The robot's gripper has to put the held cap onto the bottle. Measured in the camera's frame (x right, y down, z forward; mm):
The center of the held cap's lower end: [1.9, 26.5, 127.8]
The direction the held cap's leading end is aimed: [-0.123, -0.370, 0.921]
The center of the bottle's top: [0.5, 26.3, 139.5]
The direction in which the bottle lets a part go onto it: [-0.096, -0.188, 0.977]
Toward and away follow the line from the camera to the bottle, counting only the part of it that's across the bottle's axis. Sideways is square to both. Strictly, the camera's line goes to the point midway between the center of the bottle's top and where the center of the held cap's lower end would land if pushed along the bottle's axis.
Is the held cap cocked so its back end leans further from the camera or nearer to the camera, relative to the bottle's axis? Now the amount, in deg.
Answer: Further, 11.0°
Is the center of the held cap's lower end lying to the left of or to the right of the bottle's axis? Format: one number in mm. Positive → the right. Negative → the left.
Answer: +1
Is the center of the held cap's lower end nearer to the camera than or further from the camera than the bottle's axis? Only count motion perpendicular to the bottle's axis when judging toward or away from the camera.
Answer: Nearer
